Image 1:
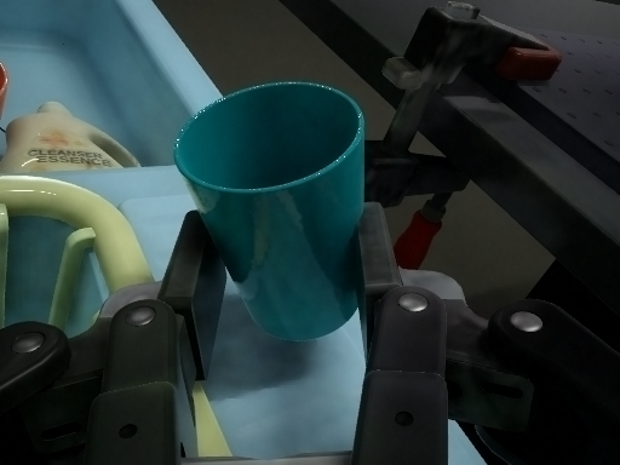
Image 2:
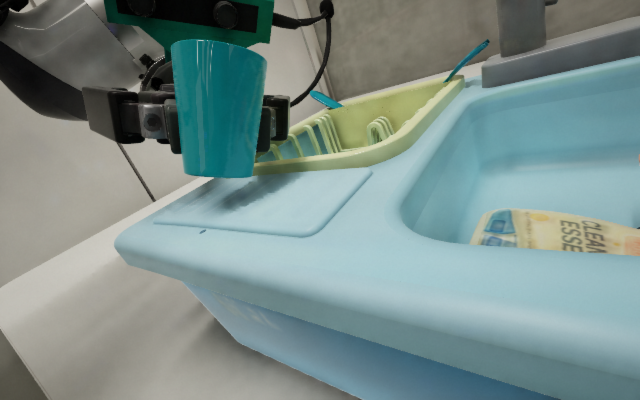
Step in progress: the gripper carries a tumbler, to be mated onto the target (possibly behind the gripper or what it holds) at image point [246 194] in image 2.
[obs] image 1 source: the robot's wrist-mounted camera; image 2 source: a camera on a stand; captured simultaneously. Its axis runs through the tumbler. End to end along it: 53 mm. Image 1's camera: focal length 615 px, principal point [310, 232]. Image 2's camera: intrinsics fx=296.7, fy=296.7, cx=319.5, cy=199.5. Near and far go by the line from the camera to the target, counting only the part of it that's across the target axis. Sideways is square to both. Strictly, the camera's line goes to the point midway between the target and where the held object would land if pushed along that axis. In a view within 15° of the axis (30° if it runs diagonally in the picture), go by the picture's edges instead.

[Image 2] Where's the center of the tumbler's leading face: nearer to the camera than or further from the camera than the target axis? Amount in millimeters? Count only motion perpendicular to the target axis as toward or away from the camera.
1 mm nearer

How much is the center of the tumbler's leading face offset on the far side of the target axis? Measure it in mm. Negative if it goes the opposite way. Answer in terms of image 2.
-1

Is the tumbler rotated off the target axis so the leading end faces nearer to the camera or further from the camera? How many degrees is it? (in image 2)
6 degrees nearer

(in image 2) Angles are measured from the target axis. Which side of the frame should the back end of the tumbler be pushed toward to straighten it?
Left

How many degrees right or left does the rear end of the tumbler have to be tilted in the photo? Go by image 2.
26° left.
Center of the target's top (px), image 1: [262, 327]
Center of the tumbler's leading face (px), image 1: [304, 296]
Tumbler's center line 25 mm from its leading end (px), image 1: [289, 228]
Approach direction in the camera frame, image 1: [-0.32, 0.74, 0.59]
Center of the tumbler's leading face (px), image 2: [219, 175]
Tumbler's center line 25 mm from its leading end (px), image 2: [220, 121]
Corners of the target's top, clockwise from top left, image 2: [147, 219], [218, 178], [377, 162], [309, 229]
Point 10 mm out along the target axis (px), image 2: [238, 176]
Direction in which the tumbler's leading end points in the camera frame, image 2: [-0.07, 0.99, 0.14]
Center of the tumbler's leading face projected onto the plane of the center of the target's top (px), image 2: [232, 201]
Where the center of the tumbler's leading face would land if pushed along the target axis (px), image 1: [288, 331]

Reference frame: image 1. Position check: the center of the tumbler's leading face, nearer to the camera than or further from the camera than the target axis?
Further
